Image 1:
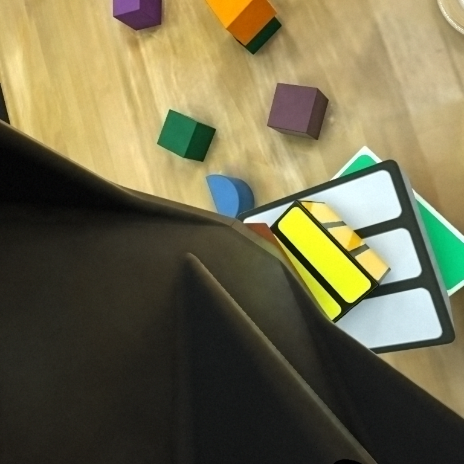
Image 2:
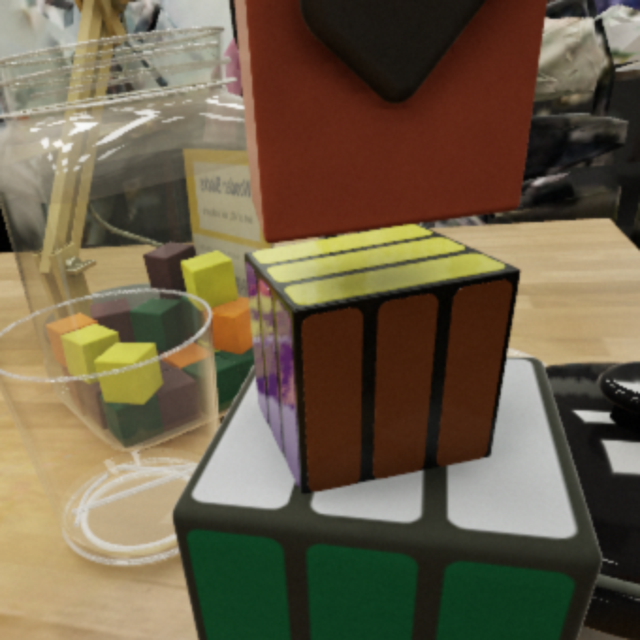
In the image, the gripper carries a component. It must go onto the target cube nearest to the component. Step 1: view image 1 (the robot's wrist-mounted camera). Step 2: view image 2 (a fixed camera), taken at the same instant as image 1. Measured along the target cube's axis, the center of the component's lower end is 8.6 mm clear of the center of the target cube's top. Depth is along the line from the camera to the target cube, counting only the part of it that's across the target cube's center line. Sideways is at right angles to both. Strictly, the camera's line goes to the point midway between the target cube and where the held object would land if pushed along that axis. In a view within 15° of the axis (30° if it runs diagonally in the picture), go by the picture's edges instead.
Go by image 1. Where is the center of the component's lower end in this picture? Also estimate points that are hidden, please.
x=254, y=294
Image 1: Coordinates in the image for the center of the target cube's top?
x=295, y=278
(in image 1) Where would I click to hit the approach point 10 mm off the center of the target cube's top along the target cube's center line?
x=281, y=285
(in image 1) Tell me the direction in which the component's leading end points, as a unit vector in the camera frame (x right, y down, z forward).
[0.45, -0.03, 0.89]
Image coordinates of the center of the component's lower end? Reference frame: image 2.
x=363, y=206
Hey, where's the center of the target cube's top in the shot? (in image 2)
x=364, y=258
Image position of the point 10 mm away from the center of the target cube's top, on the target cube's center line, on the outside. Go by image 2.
x=365, y=181
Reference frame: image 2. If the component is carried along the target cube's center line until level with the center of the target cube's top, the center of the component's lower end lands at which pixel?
x=362, y=277
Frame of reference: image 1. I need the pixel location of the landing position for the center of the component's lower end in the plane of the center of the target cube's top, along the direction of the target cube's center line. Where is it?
x=267, y=288
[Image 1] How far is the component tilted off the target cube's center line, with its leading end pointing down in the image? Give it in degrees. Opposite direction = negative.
0
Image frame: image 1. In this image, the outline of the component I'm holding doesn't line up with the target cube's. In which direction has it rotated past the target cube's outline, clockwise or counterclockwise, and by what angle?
Clockwise, 9°.
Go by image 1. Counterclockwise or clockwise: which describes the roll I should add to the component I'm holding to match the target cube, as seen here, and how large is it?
Counterclockwise, 9°.
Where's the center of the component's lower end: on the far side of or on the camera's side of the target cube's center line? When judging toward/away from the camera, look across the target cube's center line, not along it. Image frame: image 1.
far side
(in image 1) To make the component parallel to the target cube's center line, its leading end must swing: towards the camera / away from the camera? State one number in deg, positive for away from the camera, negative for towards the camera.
-1
